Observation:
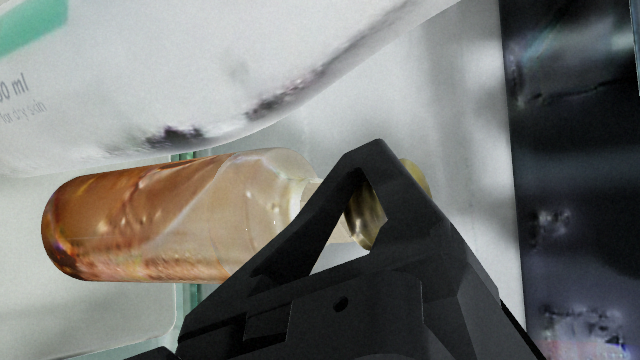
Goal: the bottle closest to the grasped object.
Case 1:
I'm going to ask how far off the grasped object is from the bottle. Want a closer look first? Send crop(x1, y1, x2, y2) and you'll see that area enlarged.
crop(290, 140, 410, 260)
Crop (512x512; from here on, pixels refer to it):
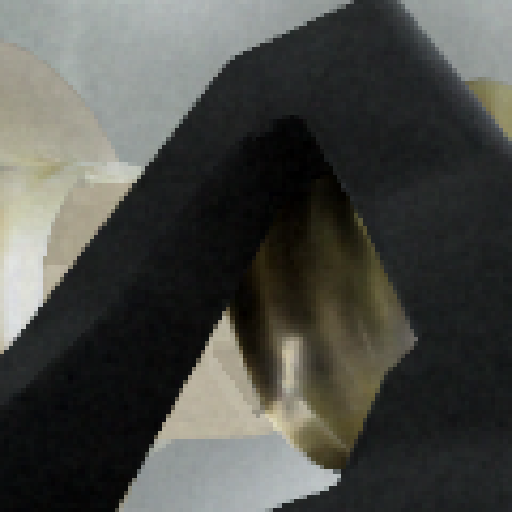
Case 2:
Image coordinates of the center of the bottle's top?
[269, 298]
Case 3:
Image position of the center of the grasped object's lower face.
[319, 296]
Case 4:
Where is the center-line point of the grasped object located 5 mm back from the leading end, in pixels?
[377, 283]
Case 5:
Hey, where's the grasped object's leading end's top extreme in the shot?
[286, 123]
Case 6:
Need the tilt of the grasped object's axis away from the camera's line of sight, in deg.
60
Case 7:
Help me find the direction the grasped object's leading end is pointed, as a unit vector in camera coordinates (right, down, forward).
[-0.80, 0.22, 0.55]
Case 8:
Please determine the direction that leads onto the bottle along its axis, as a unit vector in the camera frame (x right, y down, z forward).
[-0.83, 0.09, 0.56]
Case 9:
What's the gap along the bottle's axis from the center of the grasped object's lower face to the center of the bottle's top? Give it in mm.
3.9 mm
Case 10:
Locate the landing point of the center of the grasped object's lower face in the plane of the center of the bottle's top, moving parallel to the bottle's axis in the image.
[273, 299]
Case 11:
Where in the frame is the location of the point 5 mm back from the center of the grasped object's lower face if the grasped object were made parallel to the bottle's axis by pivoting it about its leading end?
[379, 291]
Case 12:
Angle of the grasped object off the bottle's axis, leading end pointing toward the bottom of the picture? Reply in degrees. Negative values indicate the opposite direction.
7
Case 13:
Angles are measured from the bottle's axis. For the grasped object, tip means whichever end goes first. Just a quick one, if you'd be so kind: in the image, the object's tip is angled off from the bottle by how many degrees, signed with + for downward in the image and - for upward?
+7°
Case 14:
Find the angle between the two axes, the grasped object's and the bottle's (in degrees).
7
